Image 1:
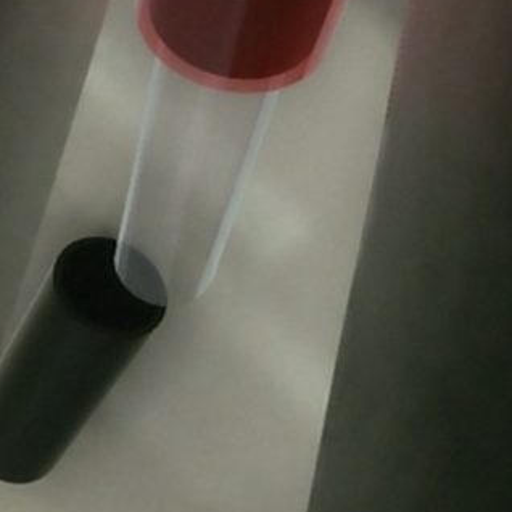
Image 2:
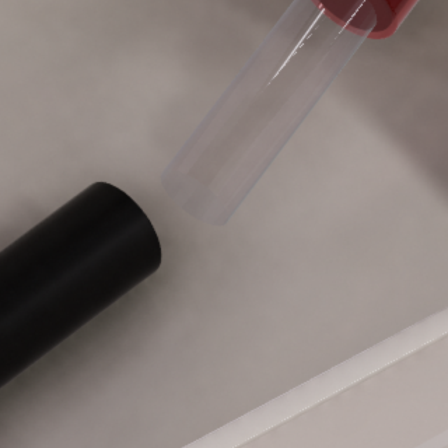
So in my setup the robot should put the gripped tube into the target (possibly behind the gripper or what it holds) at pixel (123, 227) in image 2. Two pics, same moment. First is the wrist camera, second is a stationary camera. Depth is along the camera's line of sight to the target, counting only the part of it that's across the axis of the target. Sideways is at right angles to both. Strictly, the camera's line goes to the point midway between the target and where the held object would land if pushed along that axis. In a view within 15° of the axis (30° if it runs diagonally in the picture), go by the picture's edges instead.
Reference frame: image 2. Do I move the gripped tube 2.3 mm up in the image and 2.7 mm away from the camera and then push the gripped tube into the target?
No. Tilt the gripped tube's back end 15° down in the image and 6° away from the camera, pivoting on its leading end. Then make that move, and guide it straight in.
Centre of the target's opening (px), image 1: (111, 285)
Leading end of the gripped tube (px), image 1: (164, 262)
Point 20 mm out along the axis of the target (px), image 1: (186, 169)
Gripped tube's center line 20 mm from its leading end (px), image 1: (198, 143)
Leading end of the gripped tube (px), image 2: (194, 198)
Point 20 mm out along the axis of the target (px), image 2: (236, 143)
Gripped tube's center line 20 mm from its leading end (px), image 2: (283, 81)
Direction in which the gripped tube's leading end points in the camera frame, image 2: [-0.56, 0.75, -0.35]
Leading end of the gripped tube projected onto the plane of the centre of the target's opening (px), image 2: (143, 236)
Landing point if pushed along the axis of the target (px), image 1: (132, 309)

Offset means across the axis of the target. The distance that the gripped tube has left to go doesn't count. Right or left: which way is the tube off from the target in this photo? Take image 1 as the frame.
It's off to the right.

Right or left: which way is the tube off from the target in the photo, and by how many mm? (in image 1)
Right, 3.3 mm
